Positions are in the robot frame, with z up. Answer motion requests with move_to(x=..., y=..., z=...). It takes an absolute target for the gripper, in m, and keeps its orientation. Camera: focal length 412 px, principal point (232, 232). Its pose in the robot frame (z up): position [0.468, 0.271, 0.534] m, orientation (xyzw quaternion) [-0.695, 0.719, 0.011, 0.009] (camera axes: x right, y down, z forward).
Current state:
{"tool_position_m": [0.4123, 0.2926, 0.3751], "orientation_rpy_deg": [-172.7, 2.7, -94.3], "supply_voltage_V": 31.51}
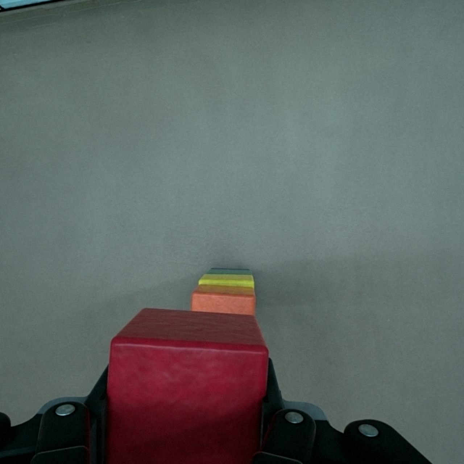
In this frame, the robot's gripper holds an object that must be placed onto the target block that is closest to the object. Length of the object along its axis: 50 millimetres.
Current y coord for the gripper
0.2926 m

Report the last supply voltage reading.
31.51 V
